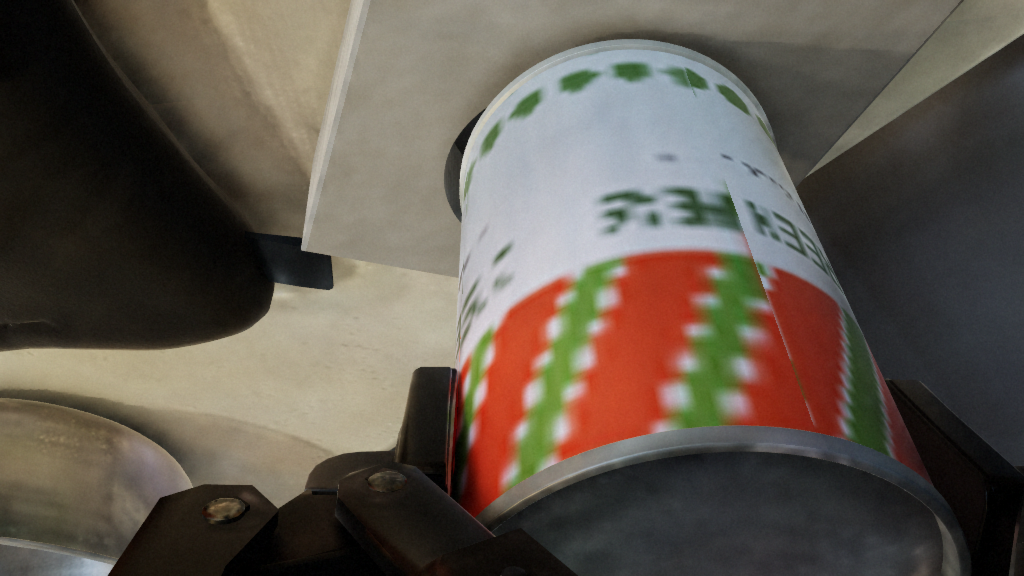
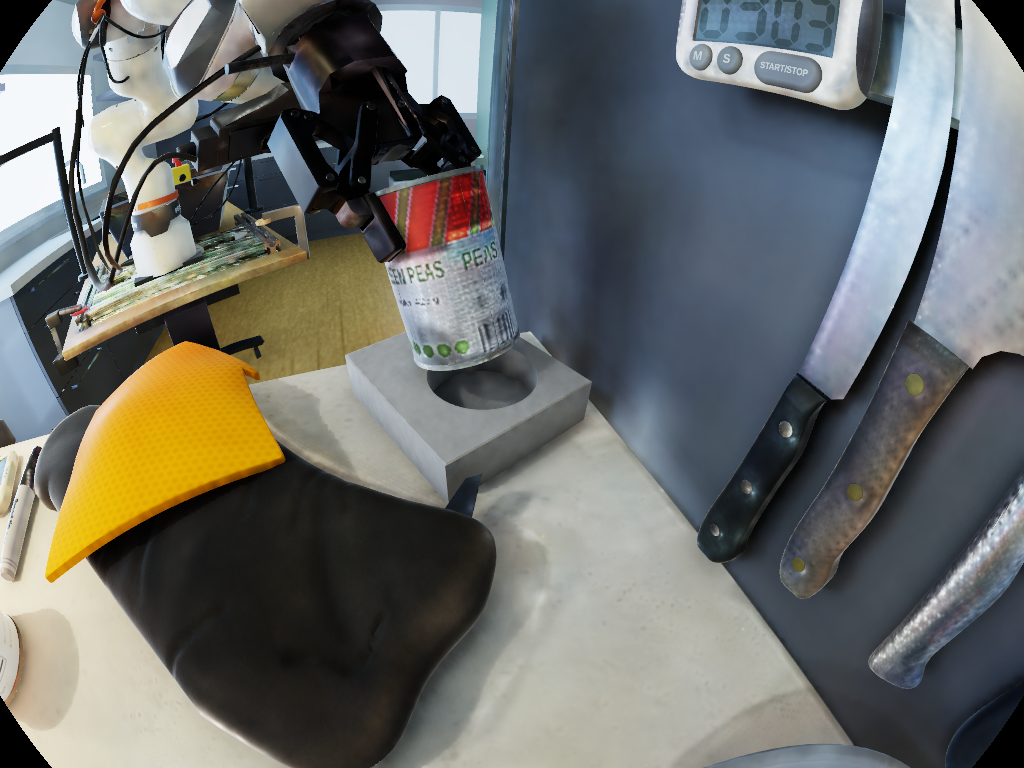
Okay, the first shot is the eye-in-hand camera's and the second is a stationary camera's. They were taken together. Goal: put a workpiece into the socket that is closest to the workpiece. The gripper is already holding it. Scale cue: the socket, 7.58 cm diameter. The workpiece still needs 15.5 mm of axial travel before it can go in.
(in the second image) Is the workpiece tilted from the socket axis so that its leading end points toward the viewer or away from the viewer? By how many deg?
9° toward
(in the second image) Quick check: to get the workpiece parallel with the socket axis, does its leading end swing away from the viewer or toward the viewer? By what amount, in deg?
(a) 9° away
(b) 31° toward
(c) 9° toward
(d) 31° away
a
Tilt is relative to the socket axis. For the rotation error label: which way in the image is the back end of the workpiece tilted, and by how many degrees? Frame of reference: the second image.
Left, 14°
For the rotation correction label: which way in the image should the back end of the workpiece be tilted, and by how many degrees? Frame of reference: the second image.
Right, 14°
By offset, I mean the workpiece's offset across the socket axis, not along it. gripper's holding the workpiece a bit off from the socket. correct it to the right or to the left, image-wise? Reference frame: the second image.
to the right
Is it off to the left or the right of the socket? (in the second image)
left
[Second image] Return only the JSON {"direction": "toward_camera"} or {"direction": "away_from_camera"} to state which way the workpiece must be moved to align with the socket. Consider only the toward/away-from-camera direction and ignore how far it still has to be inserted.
{"direction": "toward_camera"}
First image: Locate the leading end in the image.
(617, 187)
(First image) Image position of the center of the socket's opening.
(589, 182)
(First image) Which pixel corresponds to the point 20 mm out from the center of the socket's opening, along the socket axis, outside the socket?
(594, 243)
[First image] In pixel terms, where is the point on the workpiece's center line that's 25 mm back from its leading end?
(628, 249)
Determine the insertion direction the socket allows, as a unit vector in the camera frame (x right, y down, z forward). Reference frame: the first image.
[-0.02, -0.82, 0.57]
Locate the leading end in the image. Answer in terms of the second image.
(466, 343)
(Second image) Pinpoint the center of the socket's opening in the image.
(482, 373)
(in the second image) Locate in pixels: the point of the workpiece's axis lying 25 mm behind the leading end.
(457, 310)
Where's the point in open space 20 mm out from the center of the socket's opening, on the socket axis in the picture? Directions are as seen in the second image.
(482, 348)
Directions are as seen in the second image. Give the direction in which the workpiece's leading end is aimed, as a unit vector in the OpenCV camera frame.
[0.20, 0.85, 0.48]
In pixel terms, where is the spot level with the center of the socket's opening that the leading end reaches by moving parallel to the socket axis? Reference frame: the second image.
(466, 362)
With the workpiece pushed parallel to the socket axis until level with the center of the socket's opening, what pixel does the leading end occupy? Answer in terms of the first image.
(611, 139)
